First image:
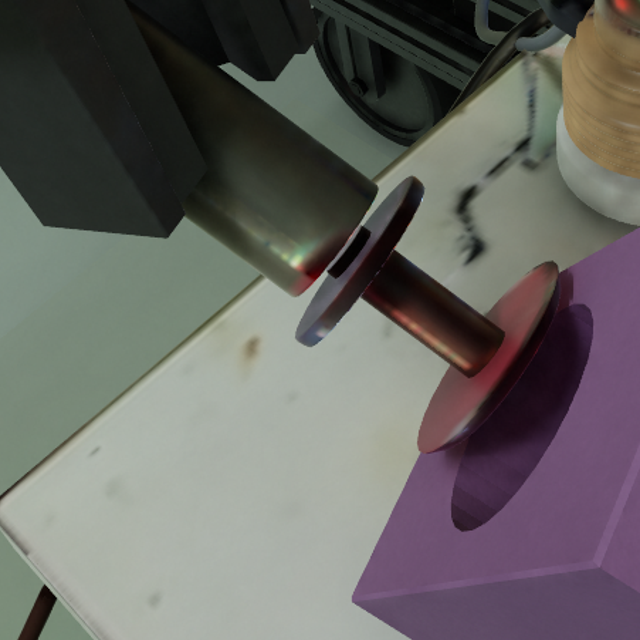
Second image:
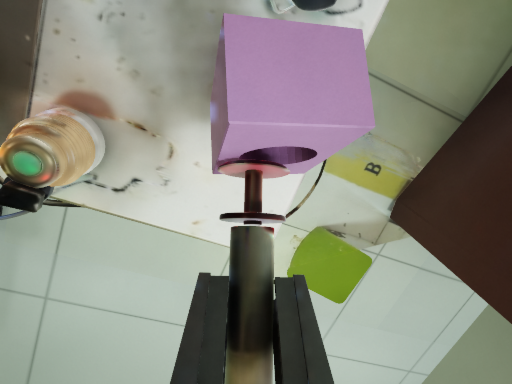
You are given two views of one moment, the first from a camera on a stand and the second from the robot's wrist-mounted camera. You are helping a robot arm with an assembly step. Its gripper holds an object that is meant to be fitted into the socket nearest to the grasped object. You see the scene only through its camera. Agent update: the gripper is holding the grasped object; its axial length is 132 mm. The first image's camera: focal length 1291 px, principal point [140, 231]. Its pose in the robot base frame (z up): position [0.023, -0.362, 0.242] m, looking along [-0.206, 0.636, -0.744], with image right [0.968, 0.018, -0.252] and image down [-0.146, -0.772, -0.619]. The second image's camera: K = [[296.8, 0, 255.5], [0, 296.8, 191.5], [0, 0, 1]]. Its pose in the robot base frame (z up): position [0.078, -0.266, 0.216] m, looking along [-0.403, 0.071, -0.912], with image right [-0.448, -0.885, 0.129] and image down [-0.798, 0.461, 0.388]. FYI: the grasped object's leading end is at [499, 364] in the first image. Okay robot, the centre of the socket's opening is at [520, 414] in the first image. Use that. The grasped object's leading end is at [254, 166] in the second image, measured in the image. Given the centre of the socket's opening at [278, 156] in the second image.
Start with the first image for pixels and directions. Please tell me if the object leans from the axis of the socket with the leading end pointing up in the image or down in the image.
down

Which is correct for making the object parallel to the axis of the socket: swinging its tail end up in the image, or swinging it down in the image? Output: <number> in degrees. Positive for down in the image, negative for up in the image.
5

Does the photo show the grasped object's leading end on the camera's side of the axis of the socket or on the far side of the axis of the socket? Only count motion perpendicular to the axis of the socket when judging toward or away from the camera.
far side

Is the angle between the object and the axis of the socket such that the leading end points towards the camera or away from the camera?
towards

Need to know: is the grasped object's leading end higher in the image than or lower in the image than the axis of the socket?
higher
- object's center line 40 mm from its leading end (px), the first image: [269, 192]
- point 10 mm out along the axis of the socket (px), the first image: [455, 373]
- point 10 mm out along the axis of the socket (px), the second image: [279, 178]
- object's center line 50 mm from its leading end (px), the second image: [251, 277]
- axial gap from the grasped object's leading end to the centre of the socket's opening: 2.0 mm
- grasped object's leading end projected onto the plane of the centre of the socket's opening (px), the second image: [253, 162]
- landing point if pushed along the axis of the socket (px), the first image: [511, 372]
